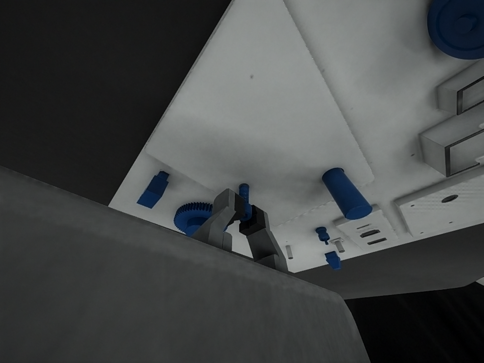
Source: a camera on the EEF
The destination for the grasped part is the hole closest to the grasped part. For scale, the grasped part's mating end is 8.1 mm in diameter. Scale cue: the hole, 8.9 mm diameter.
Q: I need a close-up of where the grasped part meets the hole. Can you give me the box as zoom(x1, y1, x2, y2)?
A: zoom(200, 130, 300, 230)
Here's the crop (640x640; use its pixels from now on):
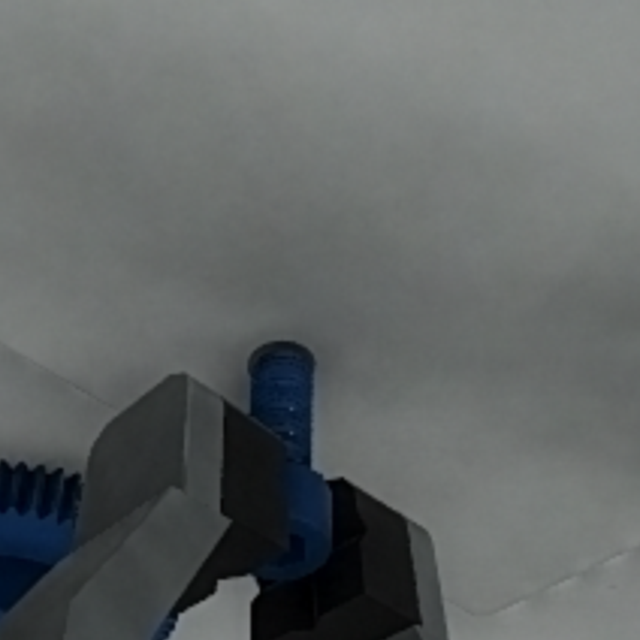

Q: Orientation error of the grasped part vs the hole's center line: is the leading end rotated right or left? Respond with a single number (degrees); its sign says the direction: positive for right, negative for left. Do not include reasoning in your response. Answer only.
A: 4

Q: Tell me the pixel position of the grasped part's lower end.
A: (282, 370)

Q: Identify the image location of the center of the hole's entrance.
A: (281, 365)

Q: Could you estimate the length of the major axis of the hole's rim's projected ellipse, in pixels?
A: 67 px

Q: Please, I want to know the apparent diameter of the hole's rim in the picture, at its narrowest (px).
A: 46 px

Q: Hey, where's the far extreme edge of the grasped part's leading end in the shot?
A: (283, 391)

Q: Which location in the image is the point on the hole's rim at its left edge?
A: (247, 367)

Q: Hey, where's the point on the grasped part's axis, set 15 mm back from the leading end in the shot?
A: (279, 457)

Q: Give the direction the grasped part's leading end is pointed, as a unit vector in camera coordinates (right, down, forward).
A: [0.04, -0.68, 0.73]

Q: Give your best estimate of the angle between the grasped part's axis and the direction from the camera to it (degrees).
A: 45°

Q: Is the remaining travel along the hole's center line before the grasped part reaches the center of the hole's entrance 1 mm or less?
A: Yes

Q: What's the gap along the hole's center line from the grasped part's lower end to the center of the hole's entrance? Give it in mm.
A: 0.9 mm

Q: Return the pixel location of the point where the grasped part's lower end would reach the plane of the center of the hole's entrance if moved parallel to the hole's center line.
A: (282, 365)

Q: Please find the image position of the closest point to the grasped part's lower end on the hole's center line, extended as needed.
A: (281, 370)

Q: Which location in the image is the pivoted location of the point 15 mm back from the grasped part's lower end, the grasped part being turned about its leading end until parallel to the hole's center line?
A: (286, 458)

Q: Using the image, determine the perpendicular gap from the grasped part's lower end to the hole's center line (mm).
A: 0.2 mm
